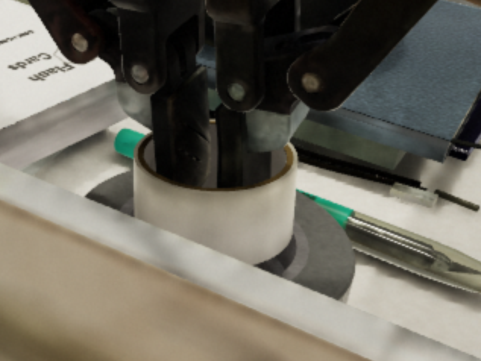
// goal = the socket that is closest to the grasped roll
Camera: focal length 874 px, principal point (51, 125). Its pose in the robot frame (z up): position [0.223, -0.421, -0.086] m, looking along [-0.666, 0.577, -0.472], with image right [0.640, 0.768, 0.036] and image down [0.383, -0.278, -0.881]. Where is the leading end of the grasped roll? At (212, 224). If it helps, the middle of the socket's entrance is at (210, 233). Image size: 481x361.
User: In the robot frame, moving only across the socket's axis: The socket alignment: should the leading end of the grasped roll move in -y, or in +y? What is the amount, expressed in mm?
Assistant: -y, 0.6 mm
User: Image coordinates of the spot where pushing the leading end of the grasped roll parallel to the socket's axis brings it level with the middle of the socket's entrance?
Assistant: (211, 231)
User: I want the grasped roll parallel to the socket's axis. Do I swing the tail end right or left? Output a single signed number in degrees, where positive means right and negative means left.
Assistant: 6
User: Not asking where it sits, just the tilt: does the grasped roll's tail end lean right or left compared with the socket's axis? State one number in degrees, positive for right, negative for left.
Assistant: -6
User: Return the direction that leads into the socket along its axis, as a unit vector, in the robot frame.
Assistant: [0.00, 0.00, -1.00]
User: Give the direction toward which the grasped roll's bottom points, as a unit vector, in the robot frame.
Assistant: [0.10, 0.04, -0.99]
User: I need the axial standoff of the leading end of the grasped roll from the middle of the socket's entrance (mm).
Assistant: 2.7 mm
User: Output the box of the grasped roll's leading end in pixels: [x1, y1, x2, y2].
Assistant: [134, 186, 292, 268]
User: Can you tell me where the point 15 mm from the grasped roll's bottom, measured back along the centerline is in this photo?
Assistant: (213, 178)
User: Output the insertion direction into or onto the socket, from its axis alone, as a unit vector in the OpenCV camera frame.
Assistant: [-0.04, 0.88, 0.47]
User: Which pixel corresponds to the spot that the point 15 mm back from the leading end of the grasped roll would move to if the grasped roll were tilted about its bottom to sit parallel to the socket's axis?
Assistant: (218, 180)
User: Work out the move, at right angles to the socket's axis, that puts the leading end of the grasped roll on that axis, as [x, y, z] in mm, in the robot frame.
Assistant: [0.3, -0.6, 0.0]
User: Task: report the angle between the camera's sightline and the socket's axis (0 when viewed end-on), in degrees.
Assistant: 56 degrees
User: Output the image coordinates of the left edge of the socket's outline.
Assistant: (127, 219)
